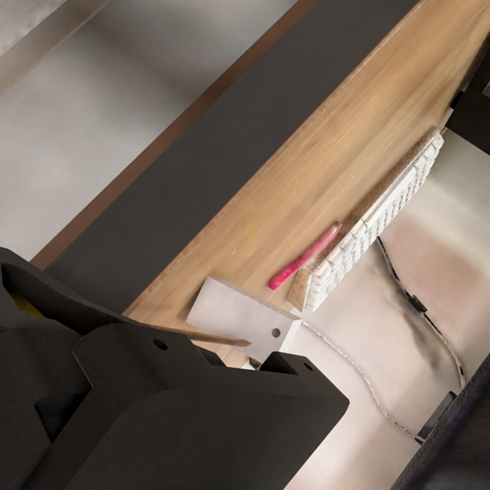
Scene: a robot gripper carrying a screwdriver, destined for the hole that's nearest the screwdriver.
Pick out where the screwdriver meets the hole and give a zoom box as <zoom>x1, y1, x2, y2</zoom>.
<zoom>210, 270, 310, 370</zoom>
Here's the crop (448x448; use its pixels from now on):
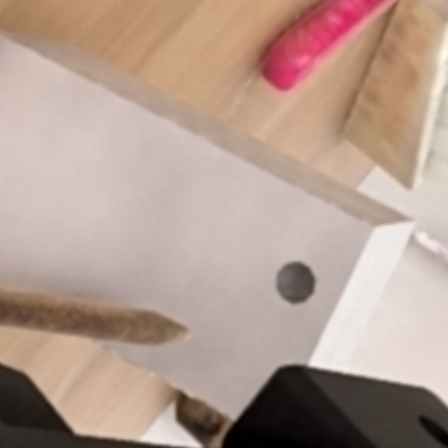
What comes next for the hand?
Tilt the screwdriver's back end 18 degrees to the right and 8 degrees toward the bottom of the picture, pivoting on its leading end. Move the screwdriver 0.0094 m to the right and 0.0052 m toward the top of the picture. Then push it straight in.
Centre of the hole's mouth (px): (295, 282)
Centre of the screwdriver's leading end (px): (186, 333)
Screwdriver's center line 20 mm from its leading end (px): (96, 319)
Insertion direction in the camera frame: [0.23, 0.13, 0.97]
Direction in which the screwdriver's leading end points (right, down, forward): [0.52, 0.24, 0.82]
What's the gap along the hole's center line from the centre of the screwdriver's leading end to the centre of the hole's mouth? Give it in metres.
Can't tell exactly from nearly end-on: probably 0.0160 to 0.0470 m. A look from the side would help.
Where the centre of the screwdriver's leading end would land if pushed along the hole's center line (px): (225, 321)
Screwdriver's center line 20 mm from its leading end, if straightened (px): (147, 345)
